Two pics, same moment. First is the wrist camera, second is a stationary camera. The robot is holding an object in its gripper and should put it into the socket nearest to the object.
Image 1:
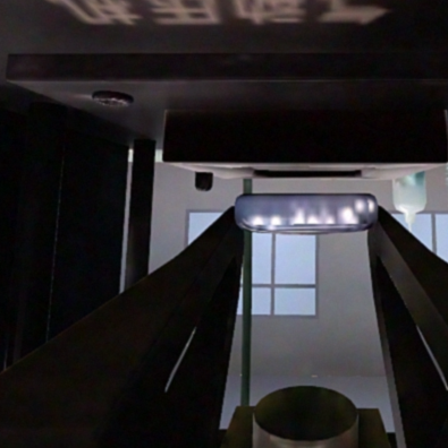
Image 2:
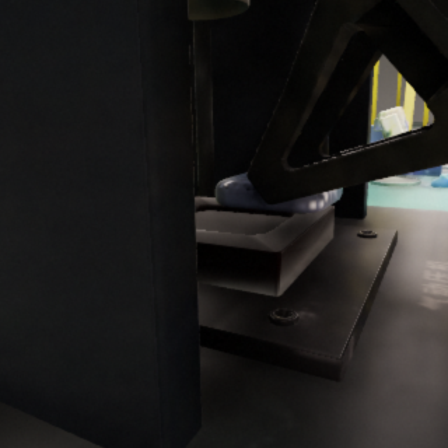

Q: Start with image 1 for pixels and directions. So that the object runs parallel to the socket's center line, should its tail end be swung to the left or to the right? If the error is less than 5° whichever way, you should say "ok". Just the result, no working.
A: ok
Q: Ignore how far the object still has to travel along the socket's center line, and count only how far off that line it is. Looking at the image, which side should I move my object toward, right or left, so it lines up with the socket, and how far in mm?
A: Right, 1 mm
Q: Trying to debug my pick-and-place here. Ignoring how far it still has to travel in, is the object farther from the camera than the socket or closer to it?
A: Closer
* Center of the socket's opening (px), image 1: (307, 173)
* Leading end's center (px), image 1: (304, 194)
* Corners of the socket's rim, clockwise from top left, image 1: (227, 166), (384, 167), (363, 177), (253, 177)
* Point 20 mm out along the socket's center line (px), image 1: (306, 227)
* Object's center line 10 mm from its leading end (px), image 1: (304, 227)
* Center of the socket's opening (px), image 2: (226, 216)
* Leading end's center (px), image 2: (278, 201)
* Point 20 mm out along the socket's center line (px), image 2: (225, 171)
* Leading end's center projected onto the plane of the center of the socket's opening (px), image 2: (278, 221)
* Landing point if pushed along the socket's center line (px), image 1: (305, 167)
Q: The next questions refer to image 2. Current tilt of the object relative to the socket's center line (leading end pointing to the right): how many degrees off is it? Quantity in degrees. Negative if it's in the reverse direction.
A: 0
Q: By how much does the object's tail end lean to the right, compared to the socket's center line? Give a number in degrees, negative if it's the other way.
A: 0
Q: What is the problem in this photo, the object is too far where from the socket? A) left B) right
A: B
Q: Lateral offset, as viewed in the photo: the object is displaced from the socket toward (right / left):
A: Right
